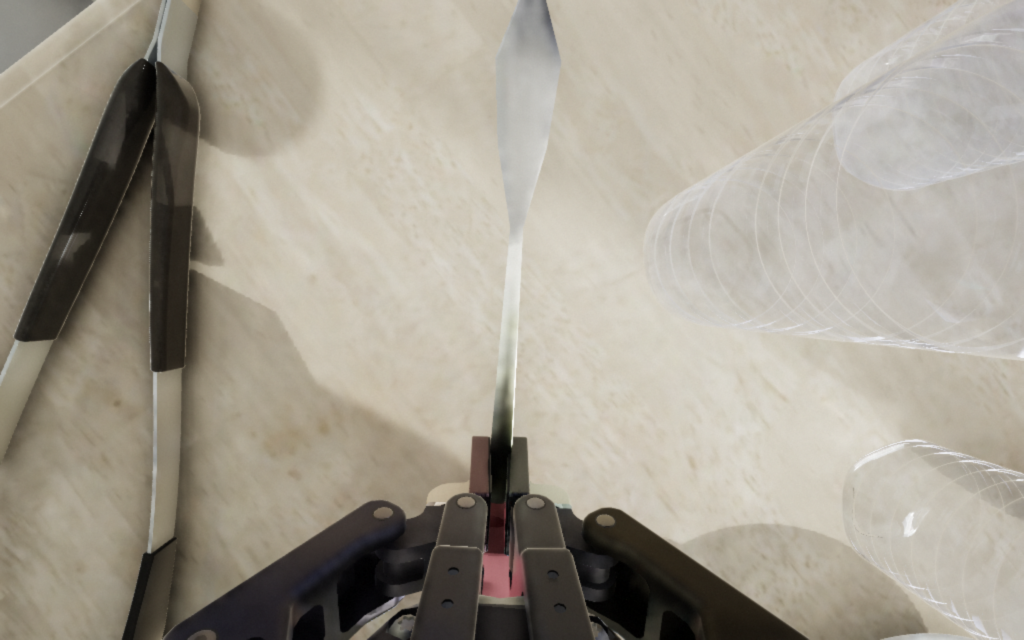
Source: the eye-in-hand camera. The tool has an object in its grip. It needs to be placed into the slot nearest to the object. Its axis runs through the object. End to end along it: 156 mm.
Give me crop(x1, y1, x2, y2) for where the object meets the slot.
crop(400, 430, 550, 580)
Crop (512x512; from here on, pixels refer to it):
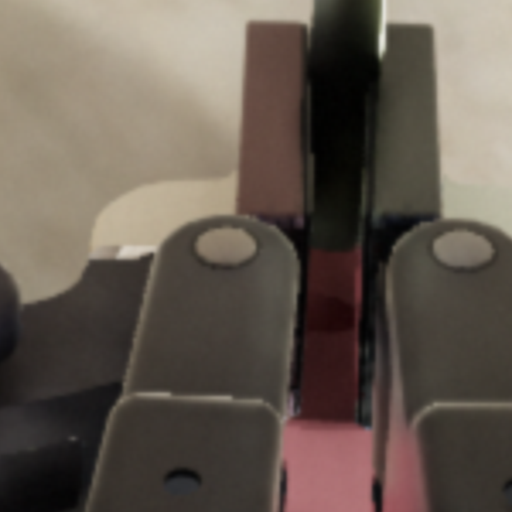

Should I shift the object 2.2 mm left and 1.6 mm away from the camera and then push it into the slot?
Not yet. Tilt the object's tail end 6° towards the camera, pivoting on its leading end. Then make that move, and guide it straight in.

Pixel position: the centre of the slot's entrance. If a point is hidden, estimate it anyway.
(306, 311)

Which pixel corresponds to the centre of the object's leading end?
(332, 248)

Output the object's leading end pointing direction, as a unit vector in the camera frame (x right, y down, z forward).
[-0.07, 0.97, 0.23]

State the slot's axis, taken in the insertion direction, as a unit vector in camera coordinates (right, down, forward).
[-0.07, 0.94, 0.33]

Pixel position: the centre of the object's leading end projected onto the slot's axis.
(311, 236)

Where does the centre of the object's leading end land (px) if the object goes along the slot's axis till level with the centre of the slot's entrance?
(326, 323)

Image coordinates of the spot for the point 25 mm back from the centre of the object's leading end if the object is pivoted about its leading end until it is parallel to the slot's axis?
(348, 35)
